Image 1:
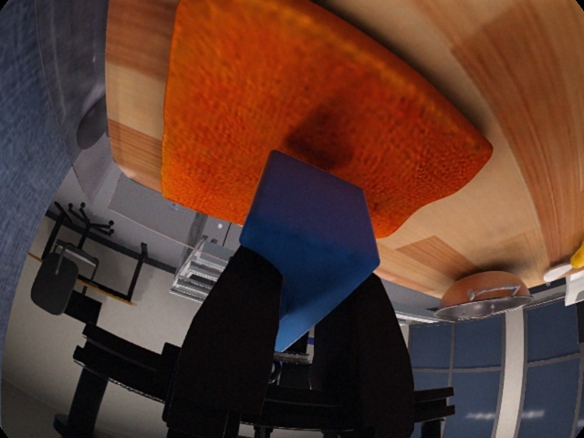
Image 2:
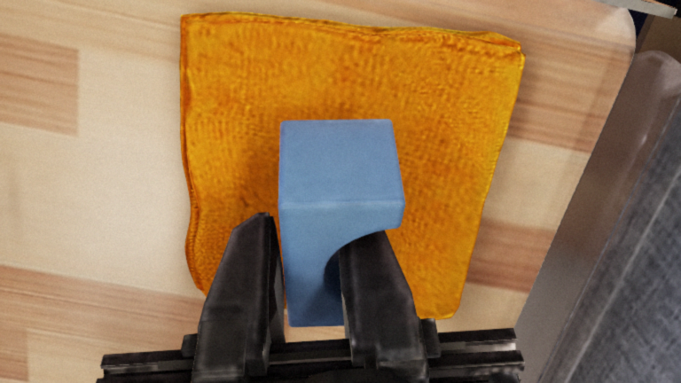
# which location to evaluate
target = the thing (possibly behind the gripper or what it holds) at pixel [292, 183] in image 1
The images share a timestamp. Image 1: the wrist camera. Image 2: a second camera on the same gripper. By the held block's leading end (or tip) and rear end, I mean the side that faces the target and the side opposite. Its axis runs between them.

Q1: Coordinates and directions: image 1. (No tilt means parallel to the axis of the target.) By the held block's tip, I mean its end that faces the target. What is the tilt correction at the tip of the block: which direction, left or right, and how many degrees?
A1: Right, 1.7°

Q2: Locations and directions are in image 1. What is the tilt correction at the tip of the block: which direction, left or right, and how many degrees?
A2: Right, 1.7°

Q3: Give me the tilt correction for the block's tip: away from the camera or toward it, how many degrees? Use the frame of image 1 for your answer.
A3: Toward the camera, 22.8°

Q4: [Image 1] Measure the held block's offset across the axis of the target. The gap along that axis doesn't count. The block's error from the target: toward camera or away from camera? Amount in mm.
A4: Away from camera, 8.6 mm.

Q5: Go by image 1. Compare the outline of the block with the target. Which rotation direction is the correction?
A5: Clockwise
